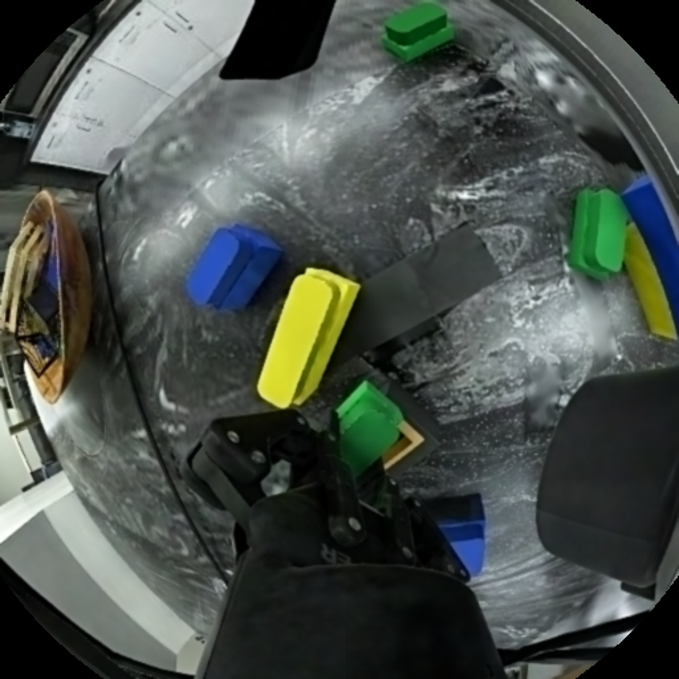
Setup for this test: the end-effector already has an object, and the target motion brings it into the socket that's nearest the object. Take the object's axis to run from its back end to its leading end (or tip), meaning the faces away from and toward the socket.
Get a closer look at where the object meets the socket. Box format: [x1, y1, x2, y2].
[230, 280, 520, 570]
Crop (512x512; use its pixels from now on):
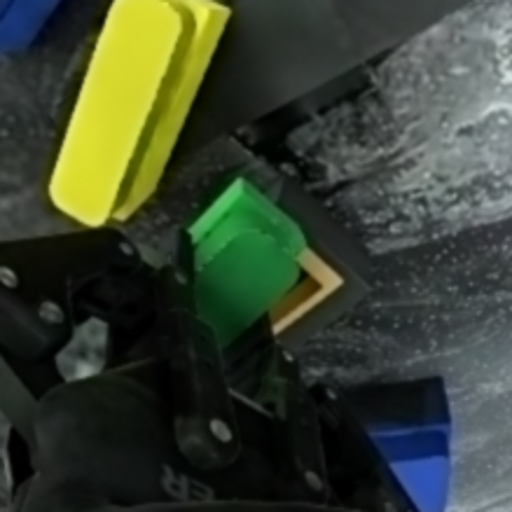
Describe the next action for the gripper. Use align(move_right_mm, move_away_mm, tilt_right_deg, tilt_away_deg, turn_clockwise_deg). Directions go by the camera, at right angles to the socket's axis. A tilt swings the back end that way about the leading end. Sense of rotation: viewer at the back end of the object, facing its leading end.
align(17.8, 22.1, -14, 6, 0)
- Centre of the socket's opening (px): [242, 306]
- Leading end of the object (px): [214, 258]
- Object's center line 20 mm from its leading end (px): [215, 283]
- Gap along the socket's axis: 9 mm
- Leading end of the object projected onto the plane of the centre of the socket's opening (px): [219, 248]
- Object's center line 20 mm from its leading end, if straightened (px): [200, 284]
